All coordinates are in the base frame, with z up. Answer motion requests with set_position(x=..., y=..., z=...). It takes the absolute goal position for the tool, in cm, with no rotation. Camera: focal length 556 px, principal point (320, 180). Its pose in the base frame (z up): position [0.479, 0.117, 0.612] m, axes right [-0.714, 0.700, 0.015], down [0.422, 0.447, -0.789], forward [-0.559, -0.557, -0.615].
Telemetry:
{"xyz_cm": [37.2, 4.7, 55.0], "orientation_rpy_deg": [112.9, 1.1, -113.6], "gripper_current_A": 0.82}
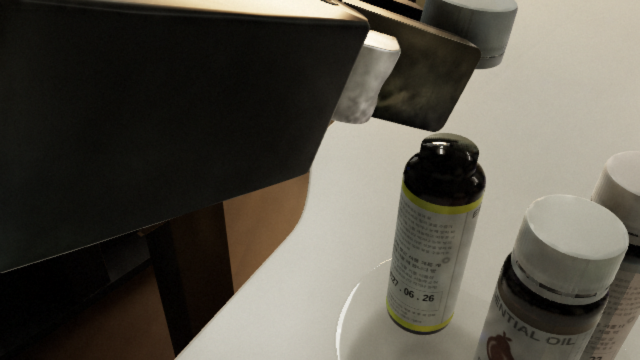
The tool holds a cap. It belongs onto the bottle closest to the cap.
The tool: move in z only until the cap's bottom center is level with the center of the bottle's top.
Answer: set_position(x=37.2, y=4.7, z=52.1)
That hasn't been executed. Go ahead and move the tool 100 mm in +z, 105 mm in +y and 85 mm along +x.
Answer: set_position(x=45.7, y=15.2, z=65.0)
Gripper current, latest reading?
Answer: 0.82 A
